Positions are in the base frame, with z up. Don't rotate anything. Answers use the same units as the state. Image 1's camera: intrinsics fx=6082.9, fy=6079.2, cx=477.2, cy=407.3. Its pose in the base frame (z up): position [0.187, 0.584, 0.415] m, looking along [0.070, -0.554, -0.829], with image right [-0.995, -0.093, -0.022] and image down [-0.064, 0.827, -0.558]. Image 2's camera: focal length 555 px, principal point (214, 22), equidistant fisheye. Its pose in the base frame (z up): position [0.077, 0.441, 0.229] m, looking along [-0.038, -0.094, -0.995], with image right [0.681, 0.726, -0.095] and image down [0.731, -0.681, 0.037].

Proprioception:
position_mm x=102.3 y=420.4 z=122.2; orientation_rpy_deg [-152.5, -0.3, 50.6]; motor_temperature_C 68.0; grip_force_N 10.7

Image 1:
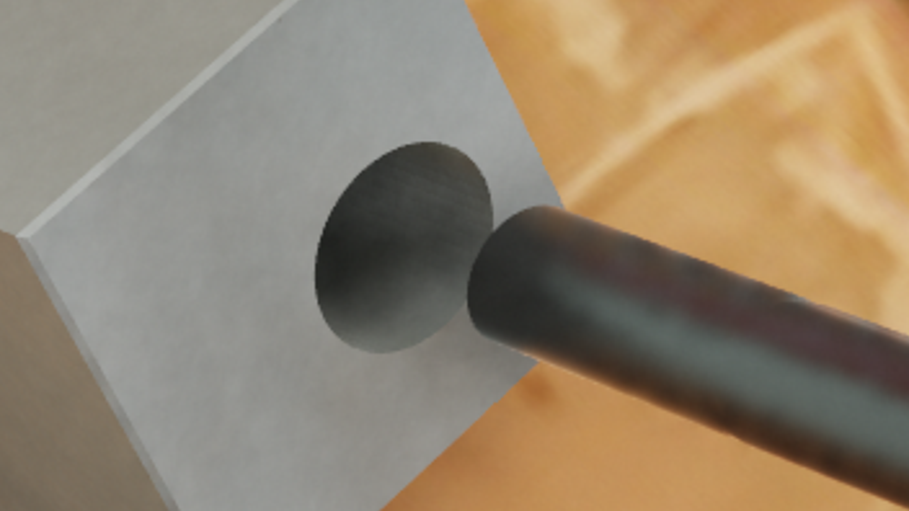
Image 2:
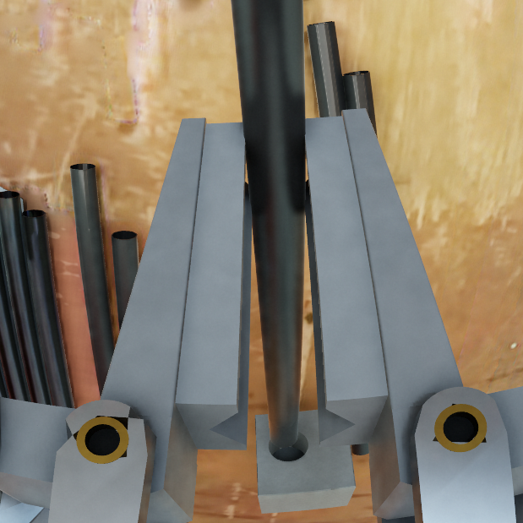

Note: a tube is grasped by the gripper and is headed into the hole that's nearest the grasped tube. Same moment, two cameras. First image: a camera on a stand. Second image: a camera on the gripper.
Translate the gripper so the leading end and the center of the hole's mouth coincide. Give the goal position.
x=112.1 y=414.9 z=116.8
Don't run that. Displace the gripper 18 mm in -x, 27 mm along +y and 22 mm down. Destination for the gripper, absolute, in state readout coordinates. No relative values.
x=84.3 y=447.4 z=100.2
